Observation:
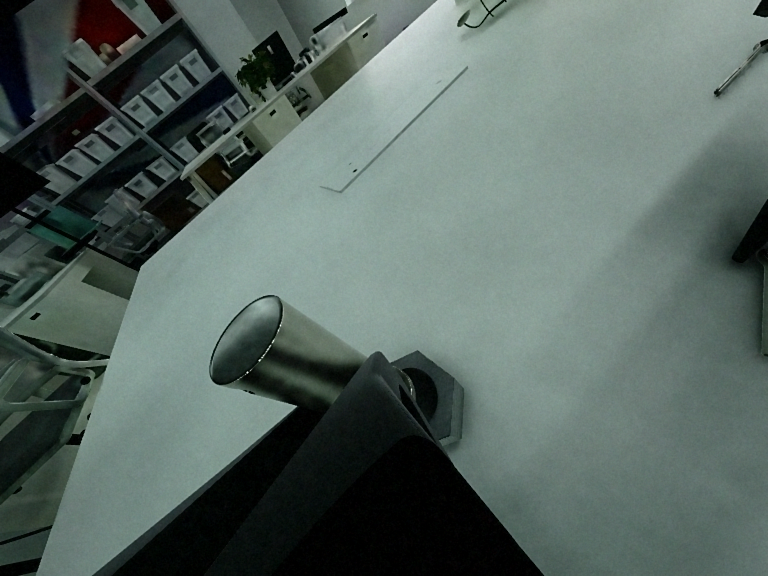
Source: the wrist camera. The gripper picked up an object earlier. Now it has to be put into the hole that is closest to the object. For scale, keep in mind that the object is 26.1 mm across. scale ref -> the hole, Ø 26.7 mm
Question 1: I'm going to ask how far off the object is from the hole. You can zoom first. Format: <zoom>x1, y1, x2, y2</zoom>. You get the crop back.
<zoom>210, 190, 530, 510</zoom>
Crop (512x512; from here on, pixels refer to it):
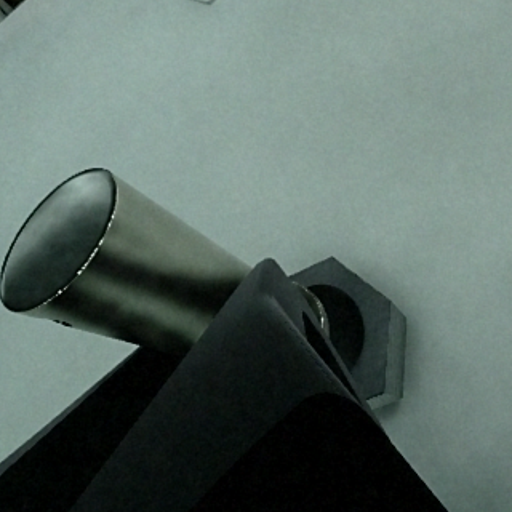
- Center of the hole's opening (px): (319, 330)
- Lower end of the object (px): (280, 335)
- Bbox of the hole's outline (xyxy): [279, 284, 364, 383]
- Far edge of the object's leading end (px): (242, 317)
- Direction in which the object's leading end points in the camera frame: [0.45, 0.55, 0.70]
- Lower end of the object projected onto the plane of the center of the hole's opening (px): (312, 348)
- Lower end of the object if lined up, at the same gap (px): (290, 315)

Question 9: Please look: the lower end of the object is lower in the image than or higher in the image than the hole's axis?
Lower

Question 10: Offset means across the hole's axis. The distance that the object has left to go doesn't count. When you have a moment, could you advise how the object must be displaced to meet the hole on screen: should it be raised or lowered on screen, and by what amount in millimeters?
Raised, 5.2 mm

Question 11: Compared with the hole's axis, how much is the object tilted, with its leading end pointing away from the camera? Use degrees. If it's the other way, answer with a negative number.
-1.2

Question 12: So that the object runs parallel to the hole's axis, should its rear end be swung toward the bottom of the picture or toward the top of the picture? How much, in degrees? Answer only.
1.3 degrees down
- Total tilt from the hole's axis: 1.7 degrees
